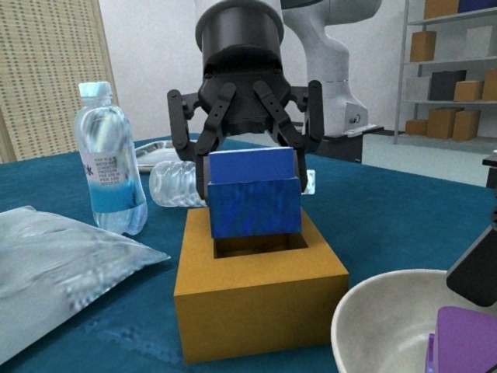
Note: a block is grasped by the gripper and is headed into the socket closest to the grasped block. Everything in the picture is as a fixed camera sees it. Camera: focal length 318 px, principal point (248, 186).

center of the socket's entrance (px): (255, 231)
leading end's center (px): (255, 223)
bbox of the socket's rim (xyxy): [212, 210, 309, 259]
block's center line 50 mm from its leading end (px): (250, 160)
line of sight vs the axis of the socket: 63°
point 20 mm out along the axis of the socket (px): (254, 208)
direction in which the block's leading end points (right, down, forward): [0.07, 0.99, 0.14]
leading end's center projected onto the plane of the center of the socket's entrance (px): (255, 230)
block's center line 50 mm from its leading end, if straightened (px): (251, 161)
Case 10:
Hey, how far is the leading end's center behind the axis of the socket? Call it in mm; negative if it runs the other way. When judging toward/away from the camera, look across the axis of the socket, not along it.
1
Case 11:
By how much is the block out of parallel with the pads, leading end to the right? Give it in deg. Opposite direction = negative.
0
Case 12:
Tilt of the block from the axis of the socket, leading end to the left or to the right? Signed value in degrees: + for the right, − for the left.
0
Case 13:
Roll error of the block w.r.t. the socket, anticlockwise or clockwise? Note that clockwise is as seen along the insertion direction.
clockwise
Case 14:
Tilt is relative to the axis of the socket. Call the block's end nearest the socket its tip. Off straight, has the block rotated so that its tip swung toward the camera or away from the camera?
Toward the camera
